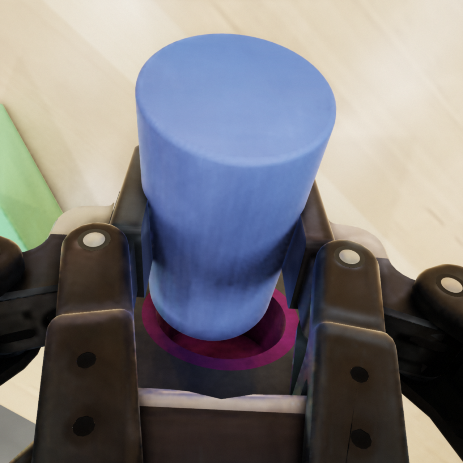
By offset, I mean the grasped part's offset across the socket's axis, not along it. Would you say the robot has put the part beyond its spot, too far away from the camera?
Yes

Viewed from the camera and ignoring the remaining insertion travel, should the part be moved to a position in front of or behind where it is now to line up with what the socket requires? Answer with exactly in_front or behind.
in_front

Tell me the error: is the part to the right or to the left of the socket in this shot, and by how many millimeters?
To the left, 4.4 millimeters

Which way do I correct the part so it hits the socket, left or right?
right

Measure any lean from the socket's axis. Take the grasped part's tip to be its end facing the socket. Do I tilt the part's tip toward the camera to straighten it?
Yes.

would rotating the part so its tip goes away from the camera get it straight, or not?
no

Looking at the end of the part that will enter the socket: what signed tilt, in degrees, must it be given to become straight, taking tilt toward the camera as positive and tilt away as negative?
27°
